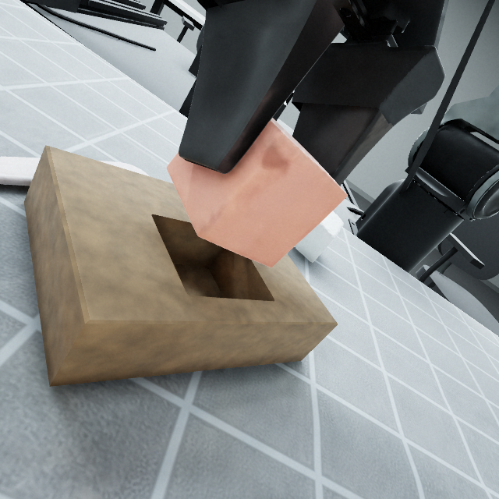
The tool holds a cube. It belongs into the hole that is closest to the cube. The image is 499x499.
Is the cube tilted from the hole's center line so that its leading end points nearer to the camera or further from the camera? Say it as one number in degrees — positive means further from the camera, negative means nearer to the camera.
-6
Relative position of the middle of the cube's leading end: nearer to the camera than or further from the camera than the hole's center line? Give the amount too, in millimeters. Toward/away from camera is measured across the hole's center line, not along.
0.9 mm further
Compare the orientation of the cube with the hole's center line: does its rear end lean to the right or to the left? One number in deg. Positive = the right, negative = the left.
8
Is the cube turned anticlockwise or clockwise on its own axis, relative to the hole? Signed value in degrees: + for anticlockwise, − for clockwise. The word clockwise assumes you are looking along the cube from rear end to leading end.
-3
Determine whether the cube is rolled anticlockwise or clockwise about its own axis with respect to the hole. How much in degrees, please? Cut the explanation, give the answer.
3° clockwise
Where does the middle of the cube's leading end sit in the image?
(219, 219)
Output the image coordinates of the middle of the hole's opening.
(215, 258)
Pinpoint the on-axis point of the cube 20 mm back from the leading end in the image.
(260, 176)
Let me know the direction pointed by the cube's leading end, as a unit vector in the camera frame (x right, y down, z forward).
[-0.67, 0.67, 0.31]
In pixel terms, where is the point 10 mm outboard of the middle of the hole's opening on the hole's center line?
(230, 237)
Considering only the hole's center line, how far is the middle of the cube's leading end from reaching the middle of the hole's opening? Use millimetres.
12.7 mm
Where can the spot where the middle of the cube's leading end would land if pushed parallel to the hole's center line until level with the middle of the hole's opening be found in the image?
(201, 247)
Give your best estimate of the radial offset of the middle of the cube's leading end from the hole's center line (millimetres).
6.2
